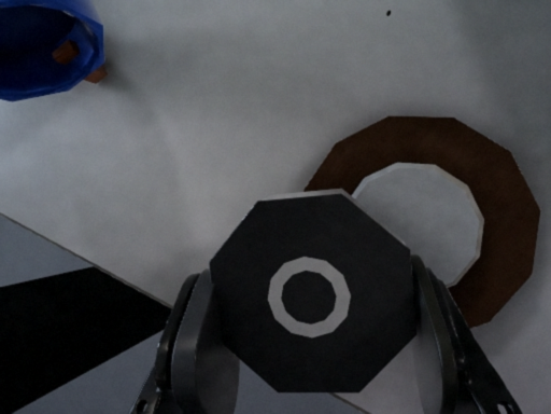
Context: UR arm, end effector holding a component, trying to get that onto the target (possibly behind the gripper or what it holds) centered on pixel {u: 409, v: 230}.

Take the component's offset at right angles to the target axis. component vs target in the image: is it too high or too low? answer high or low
low
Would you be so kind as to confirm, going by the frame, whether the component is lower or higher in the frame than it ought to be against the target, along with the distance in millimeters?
Lower, 15.8 mm
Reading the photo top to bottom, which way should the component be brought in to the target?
Toward the top
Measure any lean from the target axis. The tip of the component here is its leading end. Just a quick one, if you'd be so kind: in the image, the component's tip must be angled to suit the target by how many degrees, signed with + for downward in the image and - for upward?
+2.6°
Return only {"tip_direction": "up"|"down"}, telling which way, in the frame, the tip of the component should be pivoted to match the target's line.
{"tip_direction": "down"}
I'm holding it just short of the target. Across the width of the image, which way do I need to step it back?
To the right.
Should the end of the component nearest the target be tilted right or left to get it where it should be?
right
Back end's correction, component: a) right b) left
b
